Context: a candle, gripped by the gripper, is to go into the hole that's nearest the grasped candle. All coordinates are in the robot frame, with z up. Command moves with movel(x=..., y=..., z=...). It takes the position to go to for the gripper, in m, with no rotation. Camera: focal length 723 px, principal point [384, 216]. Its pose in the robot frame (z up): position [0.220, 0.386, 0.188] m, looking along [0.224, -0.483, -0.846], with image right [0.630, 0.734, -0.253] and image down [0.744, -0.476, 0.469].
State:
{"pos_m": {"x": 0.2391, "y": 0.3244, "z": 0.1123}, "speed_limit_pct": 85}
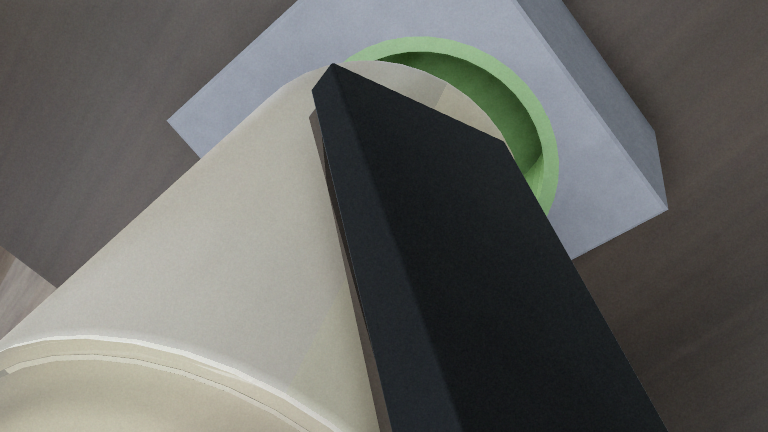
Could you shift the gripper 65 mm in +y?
movel(x=0.2391, y=0.3894, z=0.1123)

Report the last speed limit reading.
85%
